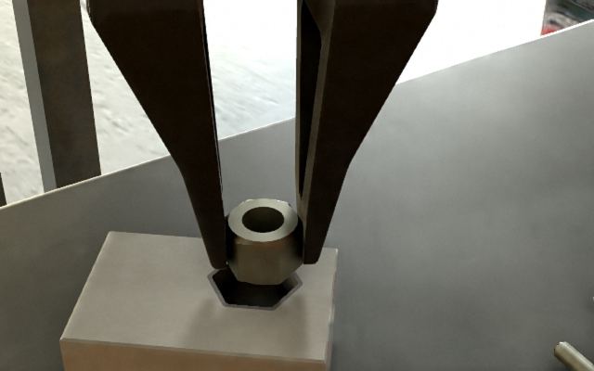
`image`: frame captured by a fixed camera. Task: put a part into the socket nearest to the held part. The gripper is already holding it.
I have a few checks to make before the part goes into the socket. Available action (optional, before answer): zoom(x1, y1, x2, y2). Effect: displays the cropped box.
zoom(220, 161, 430, 371)
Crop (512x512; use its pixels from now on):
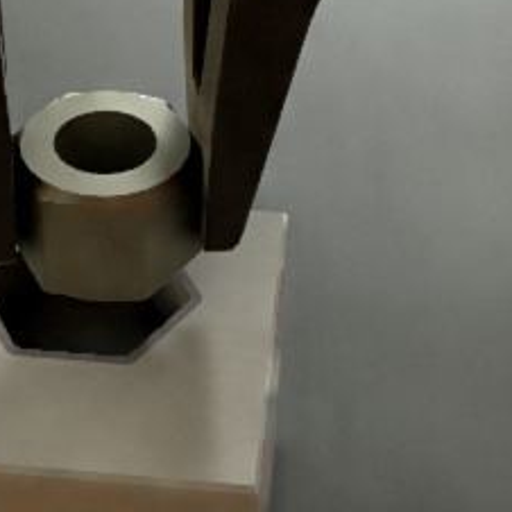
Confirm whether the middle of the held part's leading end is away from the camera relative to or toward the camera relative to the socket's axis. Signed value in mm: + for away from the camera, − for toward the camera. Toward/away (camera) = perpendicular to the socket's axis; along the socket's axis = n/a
+1.4
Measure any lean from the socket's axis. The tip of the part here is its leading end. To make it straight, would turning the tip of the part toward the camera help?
Yes
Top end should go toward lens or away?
away
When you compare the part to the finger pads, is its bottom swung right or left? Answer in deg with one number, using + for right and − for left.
0
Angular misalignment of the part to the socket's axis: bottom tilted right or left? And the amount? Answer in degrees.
right, 1°
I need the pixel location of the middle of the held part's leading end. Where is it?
(106, 246)
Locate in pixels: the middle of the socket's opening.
(85, 289)
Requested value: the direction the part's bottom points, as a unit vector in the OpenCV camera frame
[-0.01, 0.81, 0.58]
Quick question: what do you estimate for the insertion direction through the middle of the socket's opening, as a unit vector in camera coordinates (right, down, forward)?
[-0.02, 0.83, 0.56]
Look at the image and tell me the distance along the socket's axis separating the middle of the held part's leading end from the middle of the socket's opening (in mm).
4.6 mm
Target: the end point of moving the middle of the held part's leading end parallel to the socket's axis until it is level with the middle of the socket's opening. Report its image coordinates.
(107, 281)
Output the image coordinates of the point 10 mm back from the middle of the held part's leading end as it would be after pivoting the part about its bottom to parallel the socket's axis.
(106, 166)
